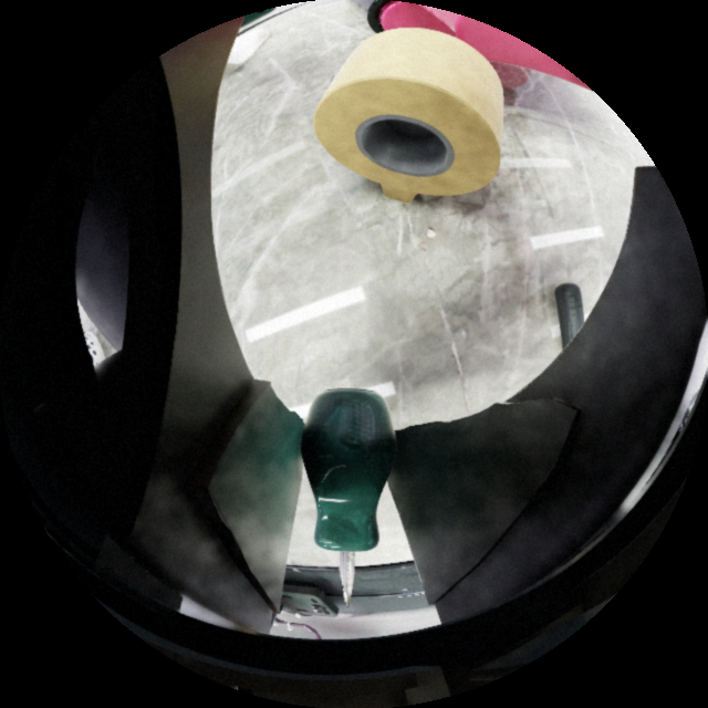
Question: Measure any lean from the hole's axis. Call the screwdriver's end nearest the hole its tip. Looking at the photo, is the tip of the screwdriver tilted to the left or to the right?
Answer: To the left.
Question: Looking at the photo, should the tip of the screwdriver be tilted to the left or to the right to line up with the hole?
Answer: To the right.
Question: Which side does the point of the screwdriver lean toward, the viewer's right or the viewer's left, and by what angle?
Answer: The viewer's left, 15°
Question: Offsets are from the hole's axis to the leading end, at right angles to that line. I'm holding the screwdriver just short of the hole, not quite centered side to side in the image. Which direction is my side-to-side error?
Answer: Rightward.
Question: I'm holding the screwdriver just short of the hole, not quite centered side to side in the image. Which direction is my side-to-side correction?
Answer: Leftward.
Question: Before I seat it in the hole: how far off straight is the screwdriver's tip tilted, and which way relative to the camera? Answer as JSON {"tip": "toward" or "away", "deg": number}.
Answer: {"tip": "away", "deg": 29}
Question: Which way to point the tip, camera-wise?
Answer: Toward the camera.
